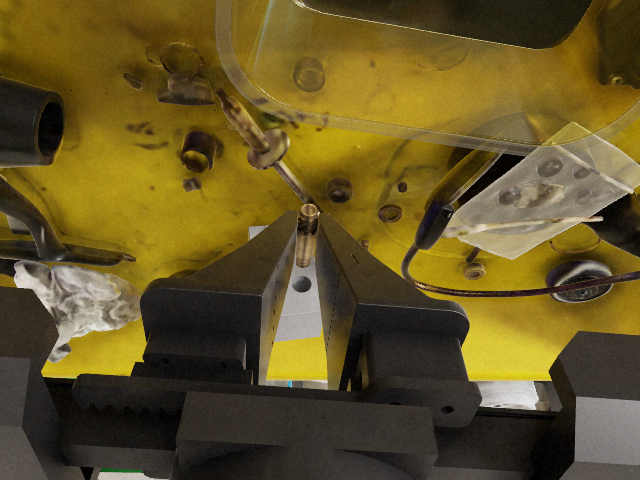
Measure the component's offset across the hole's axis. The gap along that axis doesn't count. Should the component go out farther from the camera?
No
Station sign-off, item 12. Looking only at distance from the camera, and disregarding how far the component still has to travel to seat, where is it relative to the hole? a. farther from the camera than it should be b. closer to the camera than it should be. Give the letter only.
a
